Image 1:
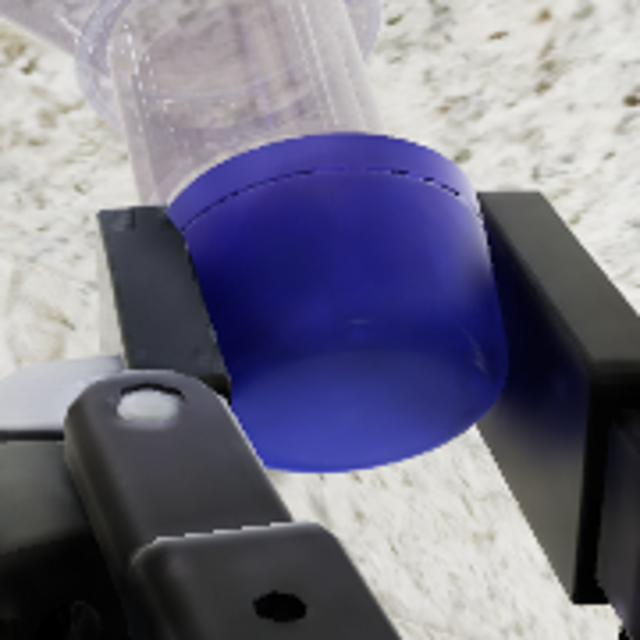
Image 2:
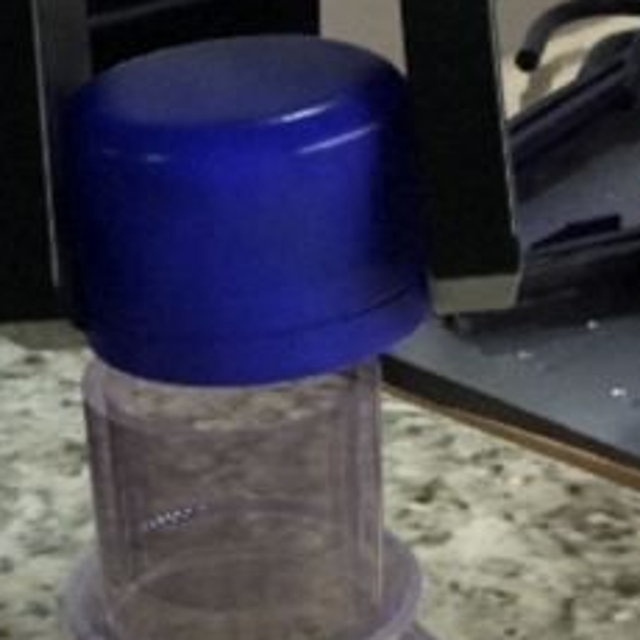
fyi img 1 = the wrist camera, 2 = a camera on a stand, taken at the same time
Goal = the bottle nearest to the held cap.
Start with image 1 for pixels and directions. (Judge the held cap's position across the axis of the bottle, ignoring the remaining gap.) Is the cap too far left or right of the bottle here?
right

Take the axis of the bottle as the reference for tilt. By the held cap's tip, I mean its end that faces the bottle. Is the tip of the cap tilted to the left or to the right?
The tip is tilted to the right.

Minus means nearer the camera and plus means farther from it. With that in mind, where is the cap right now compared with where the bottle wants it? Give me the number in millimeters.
-2 mm
